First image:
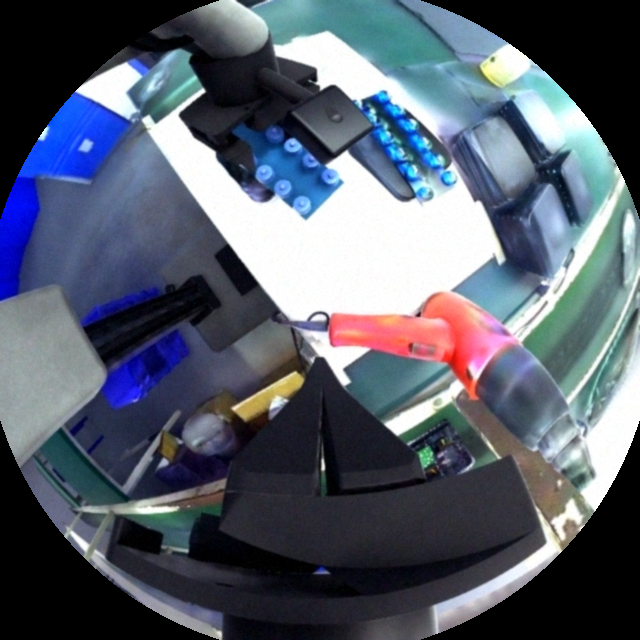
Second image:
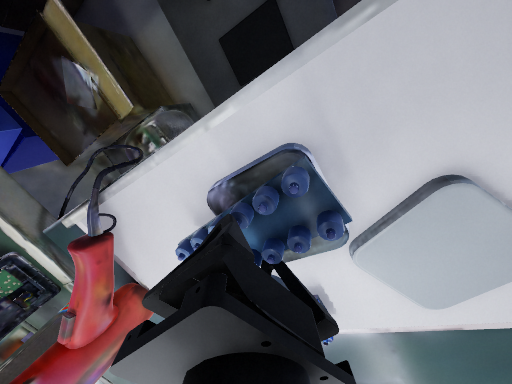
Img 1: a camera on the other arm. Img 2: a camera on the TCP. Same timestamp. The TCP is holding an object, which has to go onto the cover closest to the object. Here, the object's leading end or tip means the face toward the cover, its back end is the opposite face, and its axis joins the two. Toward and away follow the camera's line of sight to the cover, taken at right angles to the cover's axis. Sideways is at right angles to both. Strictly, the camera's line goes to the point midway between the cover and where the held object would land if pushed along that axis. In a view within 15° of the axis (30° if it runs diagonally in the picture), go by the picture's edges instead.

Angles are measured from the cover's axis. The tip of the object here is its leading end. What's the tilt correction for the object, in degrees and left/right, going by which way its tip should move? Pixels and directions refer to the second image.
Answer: 2° left
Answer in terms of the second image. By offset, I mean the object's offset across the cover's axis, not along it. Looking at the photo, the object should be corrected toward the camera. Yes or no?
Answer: Yes
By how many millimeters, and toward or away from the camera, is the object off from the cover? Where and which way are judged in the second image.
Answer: 10.2 mm away from the camera.
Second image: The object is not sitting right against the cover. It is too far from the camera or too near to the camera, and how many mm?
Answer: Too far from the camera, by 10.2 mm.
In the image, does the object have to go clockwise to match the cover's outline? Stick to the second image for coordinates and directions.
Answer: Yes.
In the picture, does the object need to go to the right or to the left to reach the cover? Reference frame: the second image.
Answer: It needs to go to the right.
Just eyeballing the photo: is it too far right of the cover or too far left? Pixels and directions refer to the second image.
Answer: It's too far left.
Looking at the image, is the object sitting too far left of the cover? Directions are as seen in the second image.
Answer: Yes
